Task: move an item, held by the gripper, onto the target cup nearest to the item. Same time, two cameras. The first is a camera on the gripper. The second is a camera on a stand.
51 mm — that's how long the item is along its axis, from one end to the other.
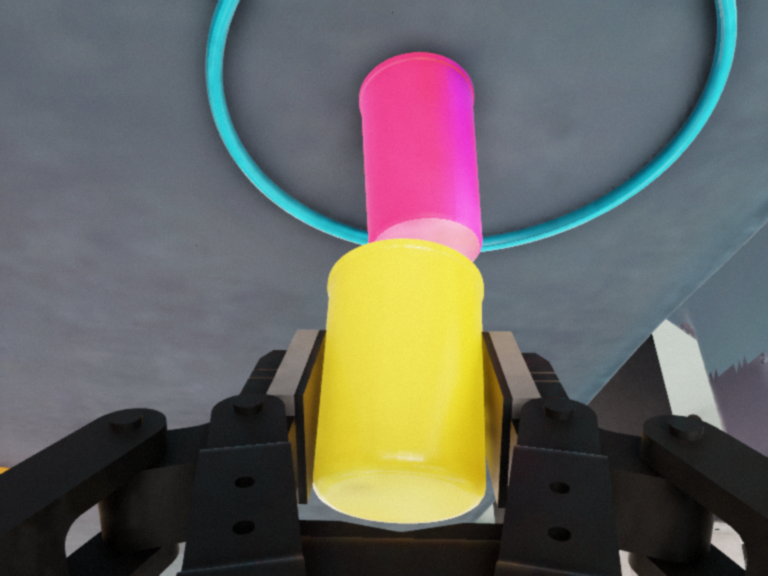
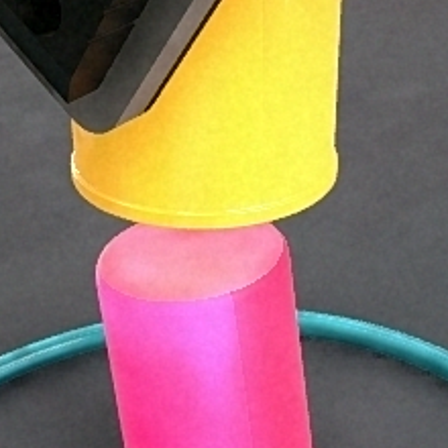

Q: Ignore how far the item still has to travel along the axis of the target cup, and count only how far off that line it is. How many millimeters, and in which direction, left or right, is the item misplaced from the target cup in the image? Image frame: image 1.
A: 5 mm, left
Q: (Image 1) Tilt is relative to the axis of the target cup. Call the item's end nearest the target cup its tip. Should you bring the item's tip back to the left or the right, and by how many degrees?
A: The left, 3°
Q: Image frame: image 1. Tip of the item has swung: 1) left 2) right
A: 2
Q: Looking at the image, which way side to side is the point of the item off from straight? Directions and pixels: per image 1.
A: Right
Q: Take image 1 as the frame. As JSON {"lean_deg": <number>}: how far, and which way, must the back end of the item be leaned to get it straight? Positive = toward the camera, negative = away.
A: {"lean_deg": -5}
